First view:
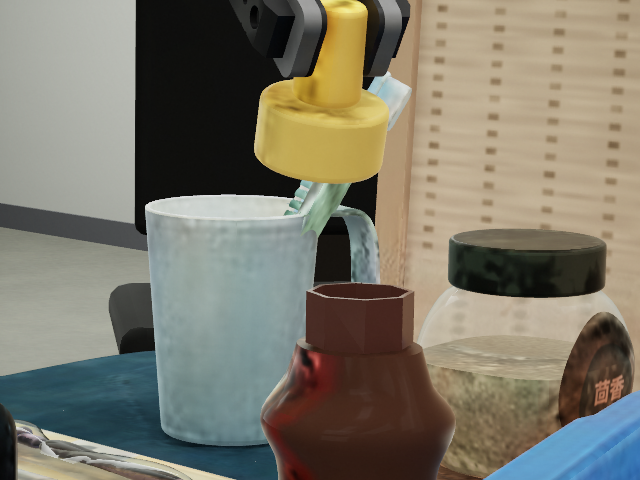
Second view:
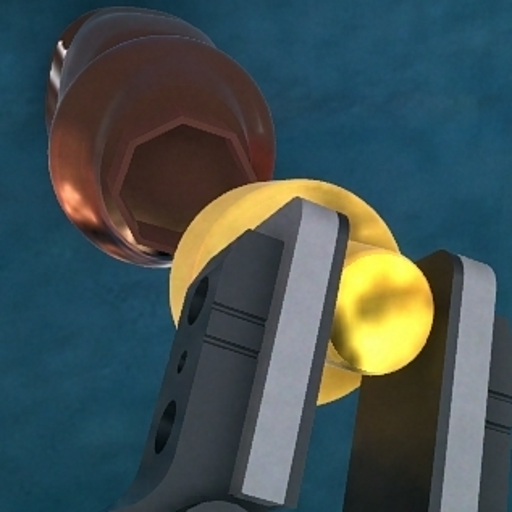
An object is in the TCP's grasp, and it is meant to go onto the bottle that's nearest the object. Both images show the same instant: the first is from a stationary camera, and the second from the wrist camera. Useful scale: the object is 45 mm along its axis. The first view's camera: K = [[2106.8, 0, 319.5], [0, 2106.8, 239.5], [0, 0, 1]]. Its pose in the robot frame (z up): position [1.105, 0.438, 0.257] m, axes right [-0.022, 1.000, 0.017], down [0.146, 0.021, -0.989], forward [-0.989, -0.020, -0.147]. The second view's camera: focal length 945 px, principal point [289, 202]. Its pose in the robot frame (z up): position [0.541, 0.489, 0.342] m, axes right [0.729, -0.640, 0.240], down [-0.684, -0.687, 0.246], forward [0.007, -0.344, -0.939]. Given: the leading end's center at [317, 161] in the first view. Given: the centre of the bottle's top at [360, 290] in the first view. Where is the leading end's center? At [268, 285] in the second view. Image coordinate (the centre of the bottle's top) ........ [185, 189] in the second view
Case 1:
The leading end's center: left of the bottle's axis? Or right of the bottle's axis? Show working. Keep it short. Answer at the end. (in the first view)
Leading end at [317, 161], bottle at [360, 290]
Gap along the axis ≈ 35.9 mm
Pushed straight on, it lands at [315, 290]
Its miss has a component of 45.3 px left
Scale that way ≈ 3.61 px/mm
Offset = 45.3 / 3.61 = 12.5 mm
=> Left
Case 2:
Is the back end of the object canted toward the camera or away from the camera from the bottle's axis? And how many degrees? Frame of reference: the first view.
Toward, 14 degrees
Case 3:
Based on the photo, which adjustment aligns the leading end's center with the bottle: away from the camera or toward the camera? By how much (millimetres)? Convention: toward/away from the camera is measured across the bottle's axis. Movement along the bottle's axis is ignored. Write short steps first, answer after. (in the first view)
The first view: leading end at [317, 161], bottle at [360, 290]
The second view: leading end at [268, 285], bottle at [185, 189]
Let g be the gap along the axis, d the offset away from the first view's camera, and s the offset to the right in the first view
s ≈ -12.6 mm
In the first view it looks 35.2 mm out along the axis: 0.99 g + 0.17 d = 35.2
In the second view it looks 3.9 mm across the axis (right is positive): -0.97 d - 0.24 s = 3.9
Solving: g = 35.7 mm, d = -0.9 mm
=> Away, 0.9 mm
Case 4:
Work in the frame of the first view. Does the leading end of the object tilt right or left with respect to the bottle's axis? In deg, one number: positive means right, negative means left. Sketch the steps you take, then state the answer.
Leading end at [317, 161]
30 mm back along its center line: [331, 57]
If it were straight, that would be at [319, 52]
The difference has a component of 12.2 px right
At about 3.69 px/mm, that's 12.2 / 3.69 = 3.3 mm
Its back end leans asin(3.3 / 30) = 6° that way, so its leading end points left
=> -6
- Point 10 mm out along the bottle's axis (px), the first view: [361, 255]
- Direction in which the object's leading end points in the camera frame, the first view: [-0.12, 0.92, 0.38]
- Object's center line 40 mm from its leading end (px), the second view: [364, 309]
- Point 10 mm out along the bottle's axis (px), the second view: [192, 202]
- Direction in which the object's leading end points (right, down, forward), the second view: [-0.33, 0.00, 0.94]
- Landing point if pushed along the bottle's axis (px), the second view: [230, 228]
